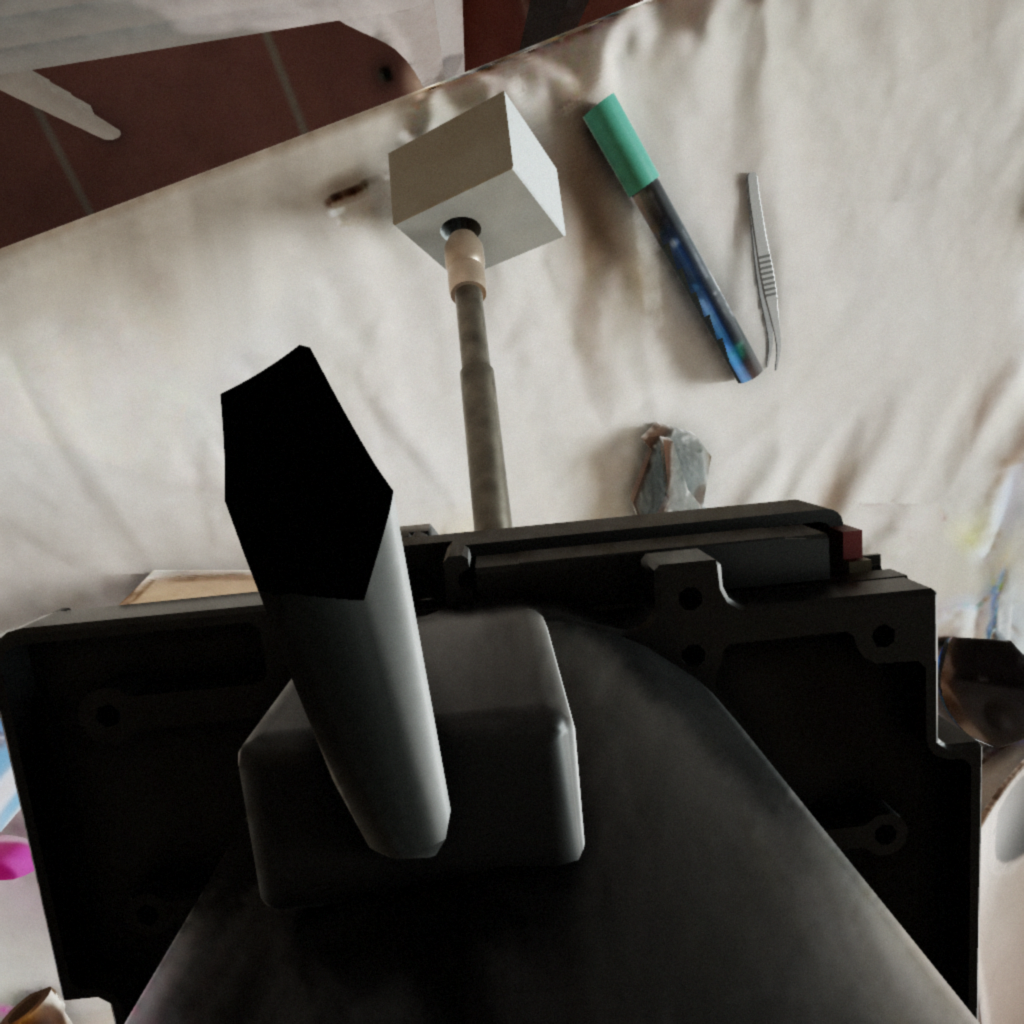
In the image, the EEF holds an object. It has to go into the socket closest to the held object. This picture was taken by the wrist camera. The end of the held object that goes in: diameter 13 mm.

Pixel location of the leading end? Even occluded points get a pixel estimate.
(462, 238)
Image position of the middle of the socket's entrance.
(460, 230)
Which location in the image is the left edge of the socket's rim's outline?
(440, 232)
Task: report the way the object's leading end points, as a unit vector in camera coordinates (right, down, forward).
[-0.11, -0.89, 0.45]
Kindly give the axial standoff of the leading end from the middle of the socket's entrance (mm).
2.9 mm
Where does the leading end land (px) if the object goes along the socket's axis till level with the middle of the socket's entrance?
(461, 231)
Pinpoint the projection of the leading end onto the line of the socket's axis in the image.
(461, 238)
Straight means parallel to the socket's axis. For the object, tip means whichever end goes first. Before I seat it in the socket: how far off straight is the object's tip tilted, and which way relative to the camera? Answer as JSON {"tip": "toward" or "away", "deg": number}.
{"tip": "away", "deg": 13}
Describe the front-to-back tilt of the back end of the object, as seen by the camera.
Leaning toward the camera
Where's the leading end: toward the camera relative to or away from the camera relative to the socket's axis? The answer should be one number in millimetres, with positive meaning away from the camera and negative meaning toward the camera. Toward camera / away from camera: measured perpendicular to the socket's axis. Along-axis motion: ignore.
0.4
